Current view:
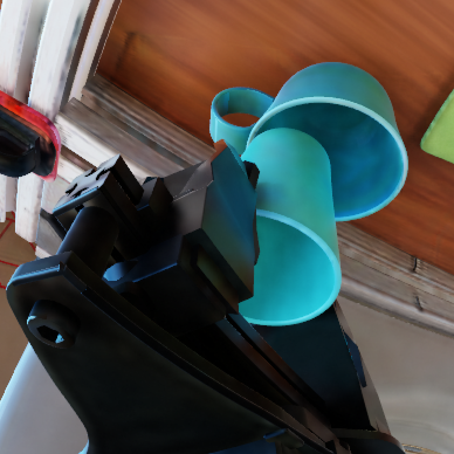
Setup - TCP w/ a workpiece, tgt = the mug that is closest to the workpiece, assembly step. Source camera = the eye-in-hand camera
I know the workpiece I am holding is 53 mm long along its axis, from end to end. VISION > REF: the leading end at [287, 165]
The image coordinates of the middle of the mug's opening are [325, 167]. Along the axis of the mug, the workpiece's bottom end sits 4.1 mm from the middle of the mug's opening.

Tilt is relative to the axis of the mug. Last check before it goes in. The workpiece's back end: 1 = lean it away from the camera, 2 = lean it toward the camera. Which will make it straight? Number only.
1
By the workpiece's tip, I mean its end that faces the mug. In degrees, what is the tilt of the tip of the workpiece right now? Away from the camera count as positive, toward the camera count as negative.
+10°
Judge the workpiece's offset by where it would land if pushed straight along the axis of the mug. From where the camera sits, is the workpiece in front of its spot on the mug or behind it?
in front
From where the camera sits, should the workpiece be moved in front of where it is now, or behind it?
behind
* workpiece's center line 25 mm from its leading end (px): [275, 208]
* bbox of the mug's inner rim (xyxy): [250, 103, 402, 219]
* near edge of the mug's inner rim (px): [341, 105]
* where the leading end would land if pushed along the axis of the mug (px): [289, 157]
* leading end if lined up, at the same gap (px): [324, 175]
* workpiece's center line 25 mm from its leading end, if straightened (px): [273, 218]
